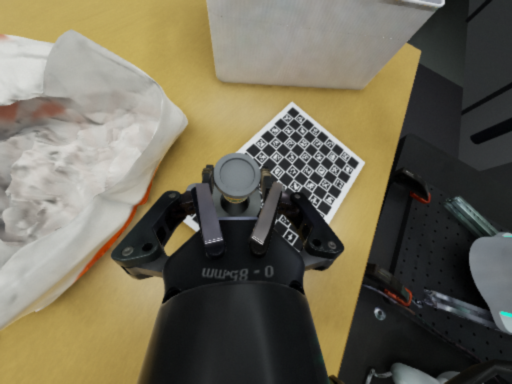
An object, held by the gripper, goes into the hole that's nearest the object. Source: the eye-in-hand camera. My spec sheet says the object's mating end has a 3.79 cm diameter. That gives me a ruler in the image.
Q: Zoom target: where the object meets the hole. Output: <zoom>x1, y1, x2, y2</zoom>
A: <zoom>180, 150, 280, 250</zoom>
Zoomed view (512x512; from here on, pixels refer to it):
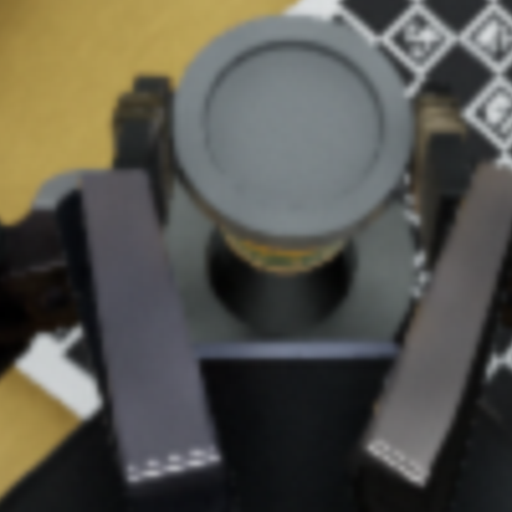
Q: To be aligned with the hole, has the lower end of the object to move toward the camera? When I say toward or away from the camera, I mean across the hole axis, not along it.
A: Yes
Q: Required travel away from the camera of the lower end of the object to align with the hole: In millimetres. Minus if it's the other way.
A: -13.1
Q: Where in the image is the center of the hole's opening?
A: (282, 257)
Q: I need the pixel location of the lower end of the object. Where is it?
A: (286, 207)
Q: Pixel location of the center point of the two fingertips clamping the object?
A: (292, 110)
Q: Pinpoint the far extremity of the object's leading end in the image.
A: (297, 145)
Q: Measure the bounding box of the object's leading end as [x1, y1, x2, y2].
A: [217, 144, 354, 273]
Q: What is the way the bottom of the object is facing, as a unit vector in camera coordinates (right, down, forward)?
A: [-0.14, 0.30, 0.94]
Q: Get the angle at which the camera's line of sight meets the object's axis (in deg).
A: 17.8°
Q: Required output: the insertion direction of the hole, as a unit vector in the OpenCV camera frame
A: [-0.16, 0.30, 0.94]
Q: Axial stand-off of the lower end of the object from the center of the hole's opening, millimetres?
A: Unclear when looking along the axis: probably 0 to 15 mm. A look from the side would settle it.
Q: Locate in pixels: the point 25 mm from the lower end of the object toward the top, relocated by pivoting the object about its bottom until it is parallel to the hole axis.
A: (292, 174)
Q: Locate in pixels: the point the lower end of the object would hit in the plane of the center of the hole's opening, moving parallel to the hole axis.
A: (286, 209)
